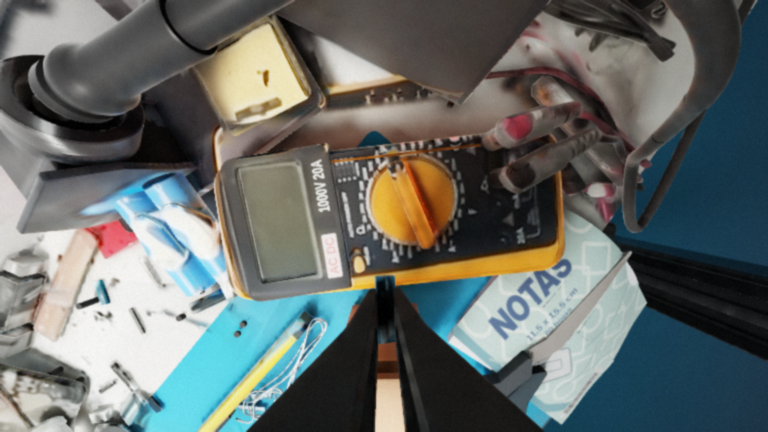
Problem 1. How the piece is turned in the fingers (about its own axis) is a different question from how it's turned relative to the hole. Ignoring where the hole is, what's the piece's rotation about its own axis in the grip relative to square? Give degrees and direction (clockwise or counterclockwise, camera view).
13° counterclockwise
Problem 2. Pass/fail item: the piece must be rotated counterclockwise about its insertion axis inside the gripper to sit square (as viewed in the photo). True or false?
False
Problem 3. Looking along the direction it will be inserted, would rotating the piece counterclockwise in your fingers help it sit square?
No
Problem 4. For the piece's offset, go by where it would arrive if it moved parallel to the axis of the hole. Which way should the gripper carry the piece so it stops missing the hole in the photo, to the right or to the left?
It should carry it to the left.
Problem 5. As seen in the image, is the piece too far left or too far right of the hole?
Too far right
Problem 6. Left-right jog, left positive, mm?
2 mm
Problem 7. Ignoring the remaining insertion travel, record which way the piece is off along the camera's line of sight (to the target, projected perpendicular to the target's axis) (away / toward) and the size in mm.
Away, 2 mm
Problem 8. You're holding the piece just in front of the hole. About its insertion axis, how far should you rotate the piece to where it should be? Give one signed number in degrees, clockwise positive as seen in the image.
+15°
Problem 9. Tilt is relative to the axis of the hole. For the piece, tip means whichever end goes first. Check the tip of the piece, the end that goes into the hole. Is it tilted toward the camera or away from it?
Toward the camera
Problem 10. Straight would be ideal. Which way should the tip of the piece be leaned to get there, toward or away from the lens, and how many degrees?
Away from the lens, 13°
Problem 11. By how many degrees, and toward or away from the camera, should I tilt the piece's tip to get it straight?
13 degrees, away from the camera.
